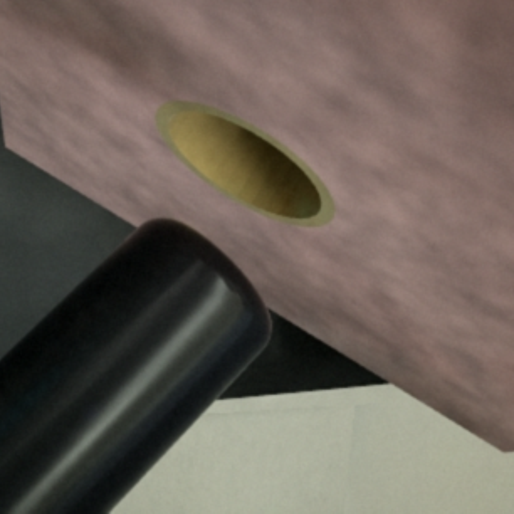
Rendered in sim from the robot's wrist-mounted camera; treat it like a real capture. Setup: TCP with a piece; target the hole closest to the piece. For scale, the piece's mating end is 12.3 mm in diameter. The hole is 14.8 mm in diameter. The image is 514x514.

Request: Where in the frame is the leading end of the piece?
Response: [218, 269]

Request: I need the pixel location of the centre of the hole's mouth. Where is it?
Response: [243, 166]

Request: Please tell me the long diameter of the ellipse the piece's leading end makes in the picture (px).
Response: 171 px

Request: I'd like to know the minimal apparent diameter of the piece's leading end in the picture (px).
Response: 41 px

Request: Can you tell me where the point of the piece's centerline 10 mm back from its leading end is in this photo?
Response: [119, 369]

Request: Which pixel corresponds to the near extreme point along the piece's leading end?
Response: [231, 250]

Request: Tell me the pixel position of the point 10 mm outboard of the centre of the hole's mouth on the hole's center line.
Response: [182, 264]

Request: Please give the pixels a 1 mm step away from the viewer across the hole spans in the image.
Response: 4.3

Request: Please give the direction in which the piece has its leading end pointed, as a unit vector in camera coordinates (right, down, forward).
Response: [0.68, -0.66, 0.30]

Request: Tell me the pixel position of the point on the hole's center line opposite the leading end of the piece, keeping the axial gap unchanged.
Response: [172, 279]

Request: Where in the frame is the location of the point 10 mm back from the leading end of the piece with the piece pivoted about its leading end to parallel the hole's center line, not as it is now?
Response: [145, 390]

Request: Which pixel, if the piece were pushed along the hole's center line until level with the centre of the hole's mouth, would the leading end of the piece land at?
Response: [295, 143]

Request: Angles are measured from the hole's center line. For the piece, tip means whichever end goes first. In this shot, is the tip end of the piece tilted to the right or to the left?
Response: It's tilted to the right.

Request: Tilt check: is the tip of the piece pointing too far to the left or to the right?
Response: right

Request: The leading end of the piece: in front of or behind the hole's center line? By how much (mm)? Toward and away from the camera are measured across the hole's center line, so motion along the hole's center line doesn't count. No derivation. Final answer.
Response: in front, 9.9 mm

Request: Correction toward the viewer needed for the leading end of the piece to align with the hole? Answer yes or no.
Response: no
